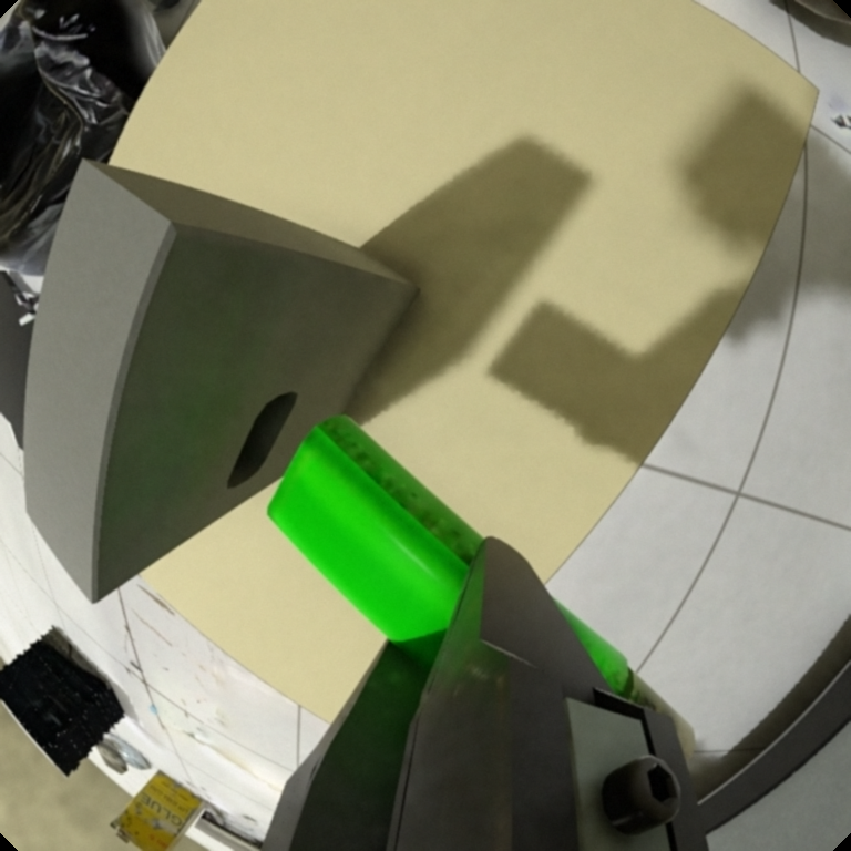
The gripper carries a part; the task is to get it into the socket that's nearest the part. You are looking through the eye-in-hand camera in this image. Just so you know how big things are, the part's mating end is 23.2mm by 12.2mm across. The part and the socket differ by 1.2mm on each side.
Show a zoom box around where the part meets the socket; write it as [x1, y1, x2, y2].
[110, 190, 550, 630]
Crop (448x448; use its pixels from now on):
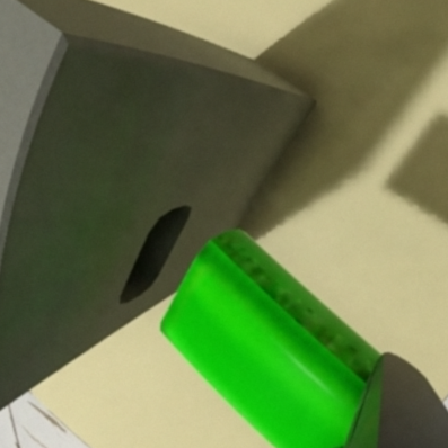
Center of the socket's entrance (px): (154, 256)
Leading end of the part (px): (200, 282)
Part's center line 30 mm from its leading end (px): (333, 407)
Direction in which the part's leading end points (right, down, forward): [-0.74, -0.64, 0.22]
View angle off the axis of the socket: 71°
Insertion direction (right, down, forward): [-0.80, -0.60, 0.05]
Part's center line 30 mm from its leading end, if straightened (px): (342, 390)
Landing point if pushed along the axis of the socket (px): (141, 232)
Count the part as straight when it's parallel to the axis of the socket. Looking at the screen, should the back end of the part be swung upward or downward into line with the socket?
upward
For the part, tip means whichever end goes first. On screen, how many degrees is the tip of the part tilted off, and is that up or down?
6°, up
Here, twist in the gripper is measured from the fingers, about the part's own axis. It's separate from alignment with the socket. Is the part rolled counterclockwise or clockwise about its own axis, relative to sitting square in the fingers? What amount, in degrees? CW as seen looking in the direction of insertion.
0°
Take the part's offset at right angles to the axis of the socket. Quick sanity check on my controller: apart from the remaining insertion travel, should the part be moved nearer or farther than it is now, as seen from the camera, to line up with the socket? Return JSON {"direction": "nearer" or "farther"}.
{"direction": "farther"}
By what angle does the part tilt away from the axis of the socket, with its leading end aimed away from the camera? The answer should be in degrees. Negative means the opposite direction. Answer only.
8
